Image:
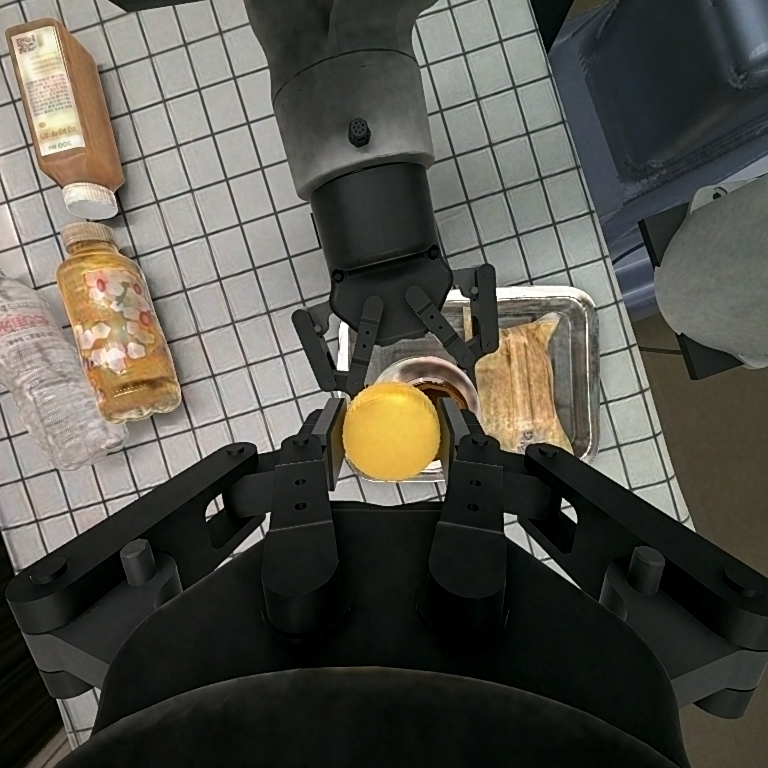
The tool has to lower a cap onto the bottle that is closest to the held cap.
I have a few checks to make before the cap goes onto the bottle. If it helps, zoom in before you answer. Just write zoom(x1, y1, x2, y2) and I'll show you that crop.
zoom(230, 290, 530, 590)
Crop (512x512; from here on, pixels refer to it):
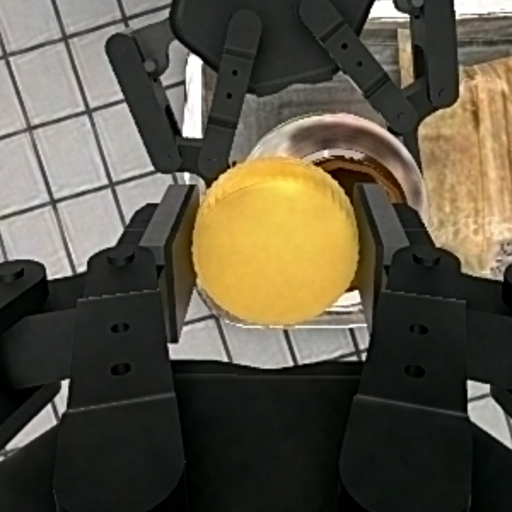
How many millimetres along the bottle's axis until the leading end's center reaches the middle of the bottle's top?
Can't tell exactly from nearly end-on: probably 0 to 10 mm. A side view would help.
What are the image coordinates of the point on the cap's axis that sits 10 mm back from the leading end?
(275, 249)
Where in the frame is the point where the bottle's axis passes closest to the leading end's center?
(345, 231)
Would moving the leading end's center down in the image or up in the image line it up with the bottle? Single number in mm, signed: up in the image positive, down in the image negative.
-0.1
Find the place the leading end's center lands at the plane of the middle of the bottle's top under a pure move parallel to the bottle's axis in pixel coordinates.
(275, 226)
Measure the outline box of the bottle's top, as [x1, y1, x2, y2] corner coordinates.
[277, 162, 408, 292]
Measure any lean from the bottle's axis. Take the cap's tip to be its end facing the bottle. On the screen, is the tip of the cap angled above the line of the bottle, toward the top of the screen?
Yes
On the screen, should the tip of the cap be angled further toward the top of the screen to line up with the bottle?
No
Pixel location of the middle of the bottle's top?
(342, 227)
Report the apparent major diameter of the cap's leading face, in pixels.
160 px
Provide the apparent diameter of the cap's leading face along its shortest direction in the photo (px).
144 px
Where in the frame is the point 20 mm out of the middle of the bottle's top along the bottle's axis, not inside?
(351, 239)
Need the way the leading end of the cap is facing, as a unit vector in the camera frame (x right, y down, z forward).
[0.03, -0.34, 0.94]
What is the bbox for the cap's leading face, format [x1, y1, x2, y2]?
[195, 155, 355, 299]
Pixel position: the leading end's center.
(275, 230)
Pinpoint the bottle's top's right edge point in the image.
(409, 227)
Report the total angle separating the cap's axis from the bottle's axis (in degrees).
18°
